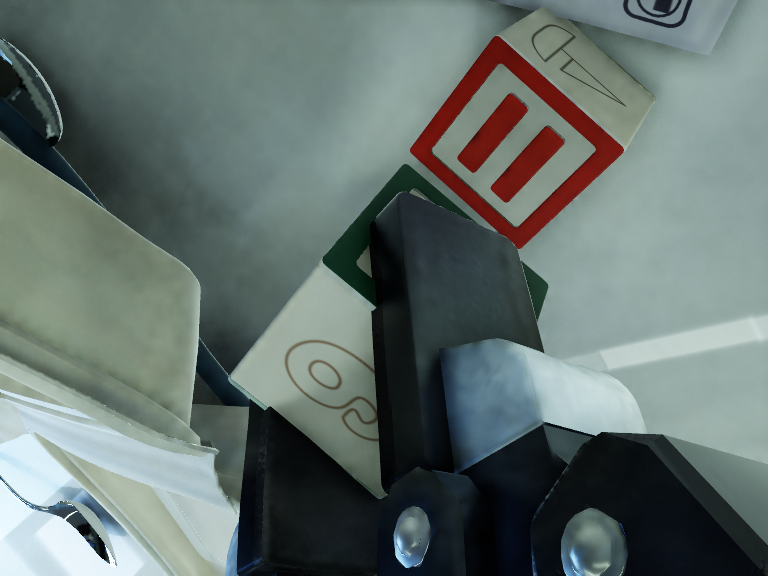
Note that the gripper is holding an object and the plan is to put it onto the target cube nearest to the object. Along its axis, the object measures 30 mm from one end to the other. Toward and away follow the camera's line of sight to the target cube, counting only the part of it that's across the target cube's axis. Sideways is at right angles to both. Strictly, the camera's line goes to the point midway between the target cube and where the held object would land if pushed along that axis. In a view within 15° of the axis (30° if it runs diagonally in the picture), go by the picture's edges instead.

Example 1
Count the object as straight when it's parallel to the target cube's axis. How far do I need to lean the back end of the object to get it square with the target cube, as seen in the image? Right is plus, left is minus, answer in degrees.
-6°
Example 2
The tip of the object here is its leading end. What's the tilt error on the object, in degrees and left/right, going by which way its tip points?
6° left
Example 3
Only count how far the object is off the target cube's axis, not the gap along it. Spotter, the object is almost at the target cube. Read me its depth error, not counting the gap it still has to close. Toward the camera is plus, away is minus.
-14.2 mm
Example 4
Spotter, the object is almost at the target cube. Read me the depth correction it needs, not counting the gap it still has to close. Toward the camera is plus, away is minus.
+14.2 mm
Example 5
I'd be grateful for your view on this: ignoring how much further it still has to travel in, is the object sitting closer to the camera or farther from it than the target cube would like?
farther
